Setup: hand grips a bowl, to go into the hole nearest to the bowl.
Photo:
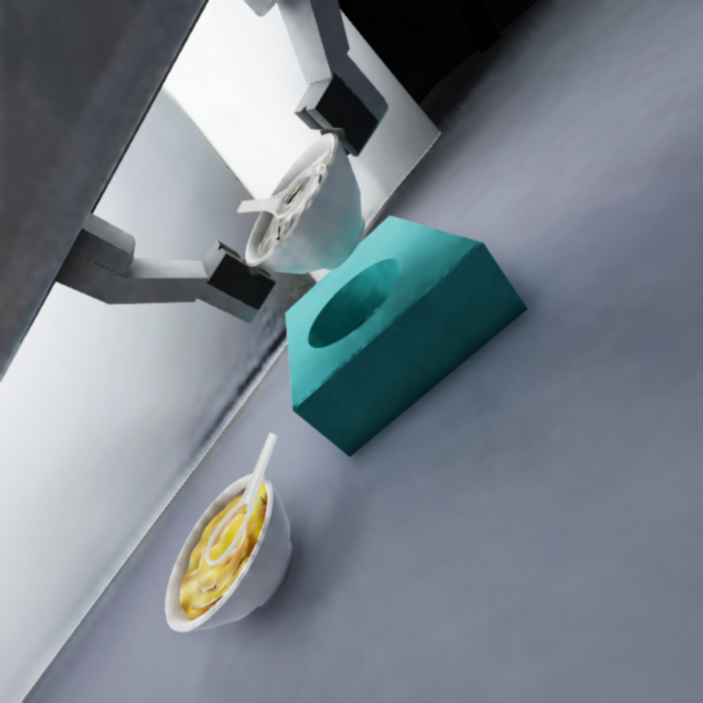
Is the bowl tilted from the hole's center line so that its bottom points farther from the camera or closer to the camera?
farther
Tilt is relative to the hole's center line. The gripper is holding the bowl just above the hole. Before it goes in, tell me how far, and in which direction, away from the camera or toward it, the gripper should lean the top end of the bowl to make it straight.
10 degrees, away from the camera
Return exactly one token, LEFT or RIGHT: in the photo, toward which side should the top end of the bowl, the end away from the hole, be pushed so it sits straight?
RIGHT
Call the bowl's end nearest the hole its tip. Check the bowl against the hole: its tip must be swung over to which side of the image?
Left
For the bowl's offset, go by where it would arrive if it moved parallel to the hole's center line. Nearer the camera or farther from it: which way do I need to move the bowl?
Farther from it.
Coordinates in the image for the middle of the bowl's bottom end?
(343, 243)
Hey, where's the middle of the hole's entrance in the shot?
(352, 301)
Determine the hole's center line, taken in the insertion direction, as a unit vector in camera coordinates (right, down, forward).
[0.65, 0.64, 0.41]
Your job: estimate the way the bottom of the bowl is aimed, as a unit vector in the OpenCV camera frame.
[0.73, 0.42, 0.53]
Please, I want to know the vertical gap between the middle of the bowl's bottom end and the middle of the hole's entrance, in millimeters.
18
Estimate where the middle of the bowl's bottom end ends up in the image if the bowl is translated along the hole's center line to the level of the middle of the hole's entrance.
(379, 284)
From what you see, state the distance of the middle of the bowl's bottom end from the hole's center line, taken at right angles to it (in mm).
12
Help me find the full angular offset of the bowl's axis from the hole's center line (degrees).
15
